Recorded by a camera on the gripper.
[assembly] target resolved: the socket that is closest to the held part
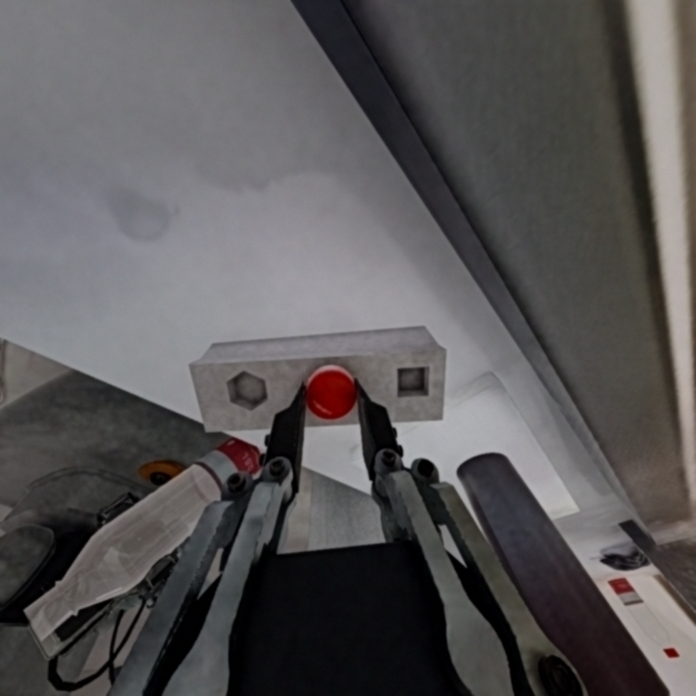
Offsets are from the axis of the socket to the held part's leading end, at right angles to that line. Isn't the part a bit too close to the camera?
Yes
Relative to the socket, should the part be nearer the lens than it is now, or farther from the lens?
Farther
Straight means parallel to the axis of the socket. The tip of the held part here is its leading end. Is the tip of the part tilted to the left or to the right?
The tip is tilted to the left.
